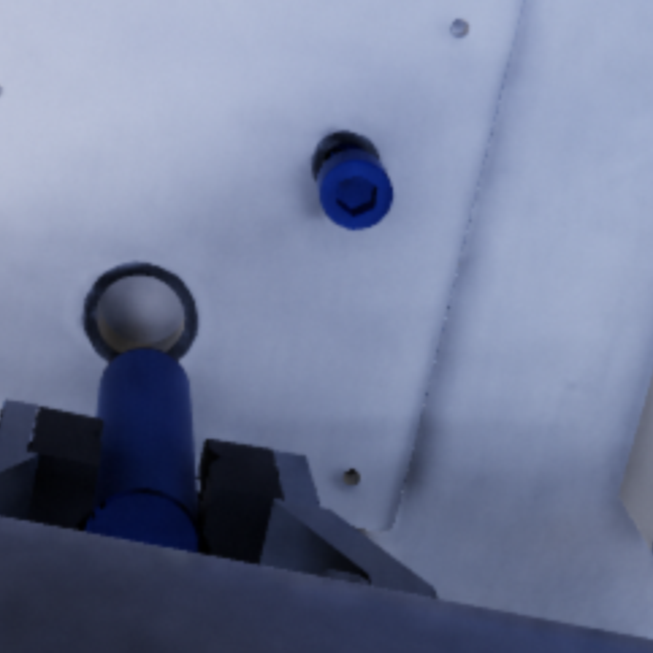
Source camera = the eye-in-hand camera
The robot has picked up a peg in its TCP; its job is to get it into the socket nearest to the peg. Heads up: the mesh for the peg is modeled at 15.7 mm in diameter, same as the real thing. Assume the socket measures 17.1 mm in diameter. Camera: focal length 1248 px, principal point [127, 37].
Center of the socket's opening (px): [140, 317]
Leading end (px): [144, 389]
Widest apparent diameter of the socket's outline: 89 px
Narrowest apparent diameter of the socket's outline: 84 px
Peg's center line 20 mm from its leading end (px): [143, 443]
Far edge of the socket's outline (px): [132, 359]
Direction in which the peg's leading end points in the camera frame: [0.02, -0.14, 0.99]
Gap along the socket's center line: 27 mm
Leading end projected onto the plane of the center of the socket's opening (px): [155, 328]
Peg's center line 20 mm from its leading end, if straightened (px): [134, 445]
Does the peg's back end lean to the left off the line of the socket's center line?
No
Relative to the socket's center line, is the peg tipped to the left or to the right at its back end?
Right
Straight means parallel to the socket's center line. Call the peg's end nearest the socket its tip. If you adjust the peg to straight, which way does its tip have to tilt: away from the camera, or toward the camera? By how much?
Toward the camera, 2 degrees
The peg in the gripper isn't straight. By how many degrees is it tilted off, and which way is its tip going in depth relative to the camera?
2°, tip away from the camera
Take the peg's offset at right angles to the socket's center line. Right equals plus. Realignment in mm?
-3 mm
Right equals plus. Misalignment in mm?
3 mm
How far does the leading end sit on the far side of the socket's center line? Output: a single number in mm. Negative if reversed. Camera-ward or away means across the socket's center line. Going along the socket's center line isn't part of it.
1
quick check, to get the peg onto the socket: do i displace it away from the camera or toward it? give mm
toward the camera, 1 mm
